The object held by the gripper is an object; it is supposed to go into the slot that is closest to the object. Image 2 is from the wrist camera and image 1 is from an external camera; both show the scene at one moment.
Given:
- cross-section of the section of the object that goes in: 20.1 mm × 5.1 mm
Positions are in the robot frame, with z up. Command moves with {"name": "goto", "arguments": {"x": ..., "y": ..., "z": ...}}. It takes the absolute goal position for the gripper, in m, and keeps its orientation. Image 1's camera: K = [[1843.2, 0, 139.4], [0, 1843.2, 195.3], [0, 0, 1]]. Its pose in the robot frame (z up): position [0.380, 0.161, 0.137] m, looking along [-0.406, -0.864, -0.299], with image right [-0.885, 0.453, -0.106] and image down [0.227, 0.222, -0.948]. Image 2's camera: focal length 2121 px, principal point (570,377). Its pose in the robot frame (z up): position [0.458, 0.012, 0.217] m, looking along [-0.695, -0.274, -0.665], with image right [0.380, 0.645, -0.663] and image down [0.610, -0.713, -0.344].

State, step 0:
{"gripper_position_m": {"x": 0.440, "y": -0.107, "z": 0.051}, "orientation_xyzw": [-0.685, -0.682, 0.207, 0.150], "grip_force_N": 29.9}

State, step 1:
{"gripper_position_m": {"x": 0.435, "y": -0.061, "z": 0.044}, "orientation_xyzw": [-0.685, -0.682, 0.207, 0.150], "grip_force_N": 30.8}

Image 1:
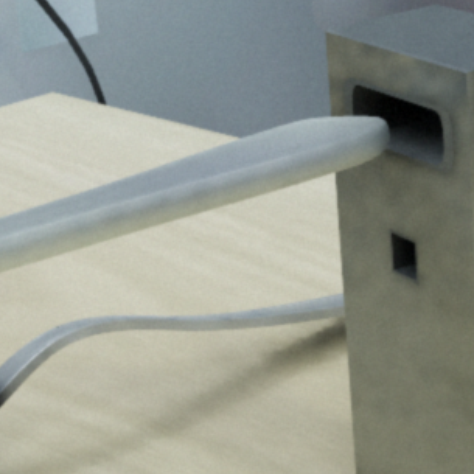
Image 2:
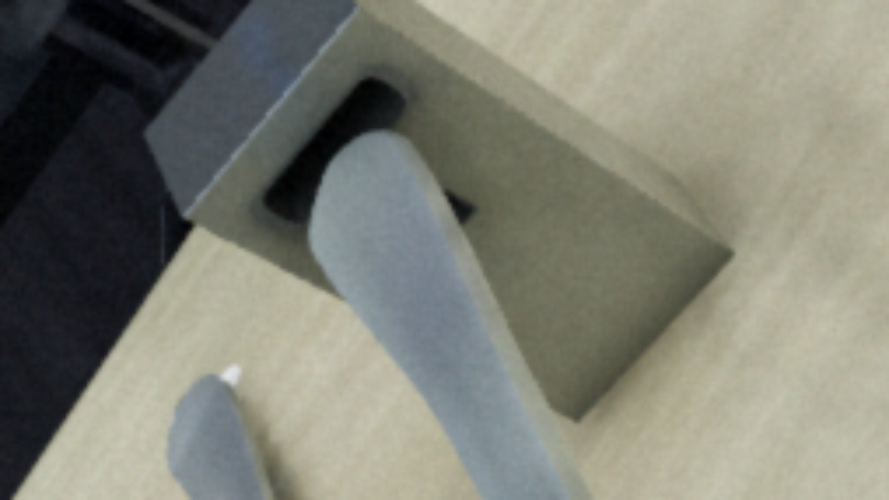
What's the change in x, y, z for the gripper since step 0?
{"x": -0.005, "y": 0.046, "z": -0.007}
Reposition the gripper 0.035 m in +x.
{"name": "goto", "arguments": {"x": 0.470, "y": -0.061, "z": 0.044}}
